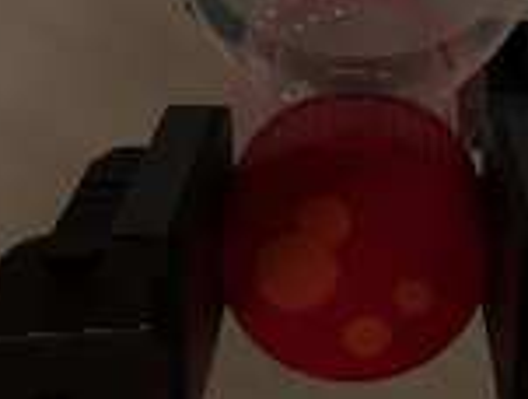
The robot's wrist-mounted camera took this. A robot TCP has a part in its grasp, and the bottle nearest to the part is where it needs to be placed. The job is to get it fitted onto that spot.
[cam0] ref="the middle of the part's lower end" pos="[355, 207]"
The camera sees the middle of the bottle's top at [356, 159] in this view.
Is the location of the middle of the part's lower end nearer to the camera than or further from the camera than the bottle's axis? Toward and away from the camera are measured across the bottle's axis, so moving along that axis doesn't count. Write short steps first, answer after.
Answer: Leading end at [355, 207], bottle at [356, 159]
Gap along the axis ≈ 6.6 mm
Pushed straight on, it lands at [355, 175]
Its miss has a component of 15.9 px further from the camera
Scale that way ≈ 7.01 px/mm
Offset = 15.9 / 7.01 = 2.3 mm
=> Further
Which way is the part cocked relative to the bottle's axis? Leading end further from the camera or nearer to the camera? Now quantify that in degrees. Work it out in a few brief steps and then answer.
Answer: If it were straight, the part would be seen about 35° from end-on
It's seen about 23° from end-on
Its rear end leans 35 - 23 = 12° nearer to the camera, so its leading end points further from the camera
=> 12 deg further
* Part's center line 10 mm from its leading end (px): [355, 244]
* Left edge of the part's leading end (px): [228, 209]
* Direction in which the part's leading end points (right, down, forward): [-0.02, -0.28, 0.96]
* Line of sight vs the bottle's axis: 34 deg
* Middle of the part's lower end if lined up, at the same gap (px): [356, 191]
